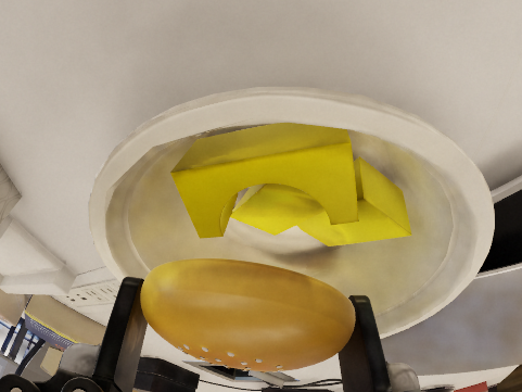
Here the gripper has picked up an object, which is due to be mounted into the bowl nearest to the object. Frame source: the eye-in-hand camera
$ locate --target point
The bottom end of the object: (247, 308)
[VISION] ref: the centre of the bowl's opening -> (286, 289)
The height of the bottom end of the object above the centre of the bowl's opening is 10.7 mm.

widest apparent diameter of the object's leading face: 209 px
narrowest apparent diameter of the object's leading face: 74 px
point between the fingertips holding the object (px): (247, 286)
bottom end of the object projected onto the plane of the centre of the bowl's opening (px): (251, 282)
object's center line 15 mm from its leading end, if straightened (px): (241, 348)
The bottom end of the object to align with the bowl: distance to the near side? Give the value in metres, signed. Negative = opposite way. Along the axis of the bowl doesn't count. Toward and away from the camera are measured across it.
-0.003
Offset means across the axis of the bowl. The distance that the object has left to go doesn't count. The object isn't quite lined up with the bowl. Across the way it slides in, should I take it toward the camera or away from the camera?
away
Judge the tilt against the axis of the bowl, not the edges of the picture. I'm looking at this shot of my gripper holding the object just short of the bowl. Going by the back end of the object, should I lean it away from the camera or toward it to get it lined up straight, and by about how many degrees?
Toward the camera, 4°
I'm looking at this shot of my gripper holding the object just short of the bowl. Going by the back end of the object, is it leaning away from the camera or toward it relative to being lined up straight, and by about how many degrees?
Away from the camera, 4°
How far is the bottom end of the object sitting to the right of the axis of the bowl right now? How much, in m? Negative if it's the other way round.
-0.013
